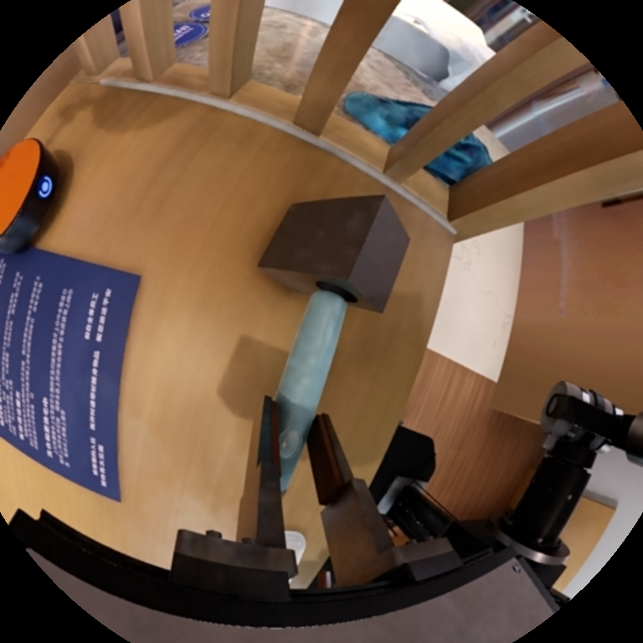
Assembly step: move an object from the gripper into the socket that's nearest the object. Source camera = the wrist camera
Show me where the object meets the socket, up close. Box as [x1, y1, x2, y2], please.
[220, 230, 410, 420]
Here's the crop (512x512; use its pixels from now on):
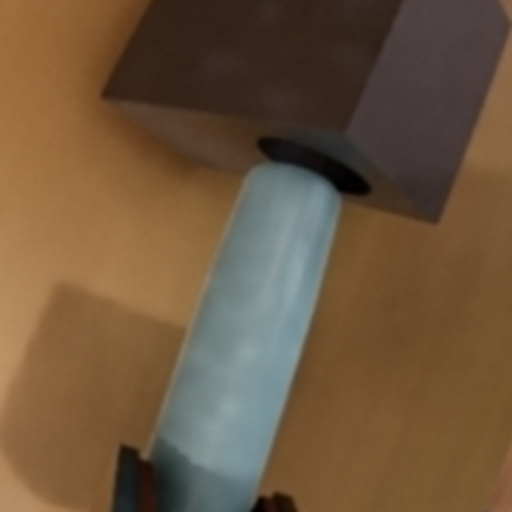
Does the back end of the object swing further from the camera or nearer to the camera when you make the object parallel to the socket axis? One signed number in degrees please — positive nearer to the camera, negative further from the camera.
-7
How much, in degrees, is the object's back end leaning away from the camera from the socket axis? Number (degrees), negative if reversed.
-7
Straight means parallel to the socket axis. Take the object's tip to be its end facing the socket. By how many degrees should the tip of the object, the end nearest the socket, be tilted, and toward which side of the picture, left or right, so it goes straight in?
6° to the right
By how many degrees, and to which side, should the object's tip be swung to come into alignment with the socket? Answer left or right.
6 degrees, right
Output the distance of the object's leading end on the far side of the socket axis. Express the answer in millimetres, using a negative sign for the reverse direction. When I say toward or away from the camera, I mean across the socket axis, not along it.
-5.1
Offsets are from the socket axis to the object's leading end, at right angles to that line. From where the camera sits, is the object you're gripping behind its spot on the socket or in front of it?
In front
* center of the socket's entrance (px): (313, 167)
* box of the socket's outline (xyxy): [256, 137, 370, 195]
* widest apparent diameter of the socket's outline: 125 px
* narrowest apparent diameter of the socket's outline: 31 px
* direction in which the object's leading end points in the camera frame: [0.30, -0.92, 0.24]
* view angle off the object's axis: 71°
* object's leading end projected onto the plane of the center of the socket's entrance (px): (307, 157)
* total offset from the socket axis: 5.5 mm
